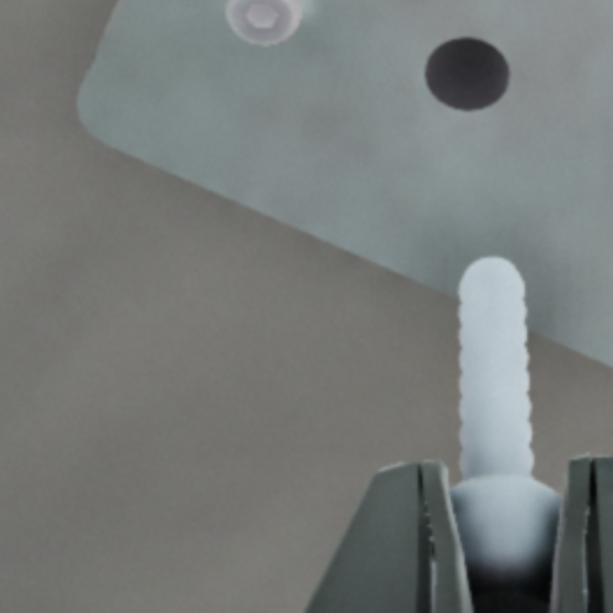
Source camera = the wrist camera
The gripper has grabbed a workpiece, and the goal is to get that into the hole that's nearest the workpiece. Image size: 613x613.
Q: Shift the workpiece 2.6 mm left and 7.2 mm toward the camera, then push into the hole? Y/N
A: No. Swing the workpiece's back end 4° left, pivoting on its leading end. Then make that move, and slide it straight in.

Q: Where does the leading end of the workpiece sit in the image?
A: [491, 279]

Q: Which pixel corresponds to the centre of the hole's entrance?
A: [467, 74]

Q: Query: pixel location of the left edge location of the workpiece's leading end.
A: [458, 277]

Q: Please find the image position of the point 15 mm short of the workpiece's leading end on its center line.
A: [496, 471]

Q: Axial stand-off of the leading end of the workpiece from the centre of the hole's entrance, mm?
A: 9.3 mm

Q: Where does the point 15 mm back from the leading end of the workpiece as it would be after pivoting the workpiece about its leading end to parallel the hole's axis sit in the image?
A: [475, 472]

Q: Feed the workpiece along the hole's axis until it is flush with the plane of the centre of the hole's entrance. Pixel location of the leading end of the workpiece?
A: [499, 181]
